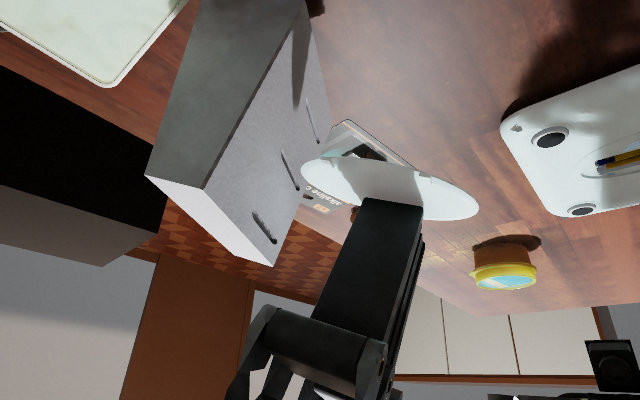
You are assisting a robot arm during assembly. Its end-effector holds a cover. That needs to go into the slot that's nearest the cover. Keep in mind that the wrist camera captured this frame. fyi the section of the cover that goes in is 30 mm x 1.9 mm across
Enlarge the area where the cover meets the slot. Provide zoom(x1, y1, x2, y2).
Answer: zoom(210, 0, 550, 340)
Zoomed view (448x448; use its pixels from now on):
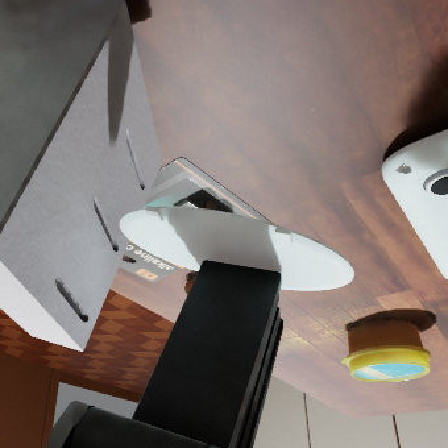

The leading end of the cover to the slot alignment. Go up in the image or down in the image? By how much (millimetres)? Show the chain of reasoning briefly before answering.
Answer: Leading end at [121, 229], slot at [106, 227]
Gap along the axis ≈ 6.2 mm
Pushed straight in, it lands at [104, 226]
Its miss has a component of 1.2 px up in the image
Scale that way ≈ 3.11 px/mm
Offset = 1.2 / 3.11 = 0.4 mm
Answer: down, 0.4 mm

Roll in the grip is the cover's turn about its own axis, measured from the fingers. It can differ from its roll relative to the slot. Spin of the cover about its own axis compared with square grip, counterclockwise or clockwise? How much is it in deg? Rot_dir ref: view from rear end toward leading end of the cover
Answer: counterclockwise, 9°

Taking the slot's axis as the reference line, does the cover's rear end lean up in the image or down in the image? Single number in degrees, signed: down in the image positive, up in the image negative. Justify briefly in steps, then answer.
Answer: Leading end at [121, 229]
50 mm back along its center line: [280, 260]
If it were straight, that would be at [282, 264]
The difference has a component of 3.2 px up in the image
At about 3.6 px/mm, that's 3.2 / 3.6 = 0.9 mm
Its rear end leans asin(0.9 / 50) = 1° that way, so its leading end points down in the image
Answer: -1

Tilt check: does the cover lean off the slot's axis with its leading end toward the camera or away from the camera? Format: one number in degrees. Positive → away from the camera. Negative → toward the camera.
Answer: +6

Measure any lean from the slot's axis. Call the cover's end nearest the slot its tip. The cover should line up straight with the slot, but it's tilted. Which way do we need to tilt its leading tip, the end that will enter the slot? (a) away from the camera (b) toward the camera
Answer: b
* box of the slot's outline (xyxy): [93, 198, 117, 251]
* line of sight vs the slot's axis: 66°
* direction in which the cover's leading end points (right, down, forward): [-0.89, -0.20, 0.41]
